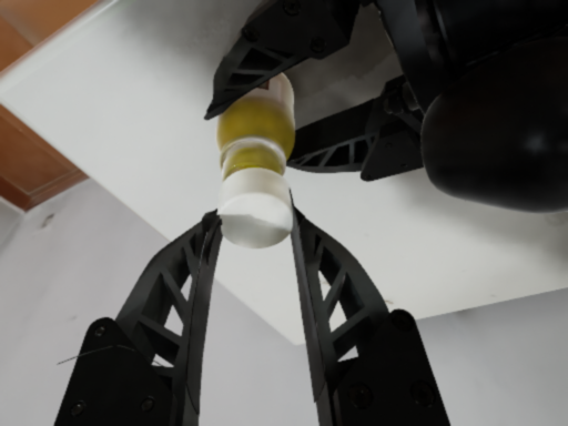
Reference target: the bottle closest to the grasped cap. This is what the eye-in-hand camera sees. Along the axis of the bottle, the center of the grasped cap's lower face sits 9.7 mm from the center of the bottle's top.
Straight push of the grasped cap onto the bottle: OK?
No. Tilt the grasped cap's tail end 3° left and 5° to the far side, pivoting on its leading end. Shift the grasped cap 0.002 m left and 0.003 m to the far side. Then push it straight on.
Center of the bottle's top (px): (252, 186)
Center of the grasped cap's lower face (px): (256, 197)
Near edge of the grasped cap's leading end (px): (258, 167)
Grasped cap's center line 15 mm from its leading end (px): (256, 221)
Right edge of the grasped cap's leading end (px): (292, 199)
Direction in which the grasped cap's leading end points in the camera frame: [-0.06, -0.68, 0.73]
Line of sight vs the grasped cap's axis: 40°
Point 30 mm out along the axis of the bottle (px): (247, 237)
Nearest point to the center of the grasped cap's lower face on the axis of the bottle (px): (250, 201)
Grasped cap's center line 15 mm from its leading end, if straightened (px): (253, 223)
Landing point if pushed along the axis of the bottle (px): (257, 181)
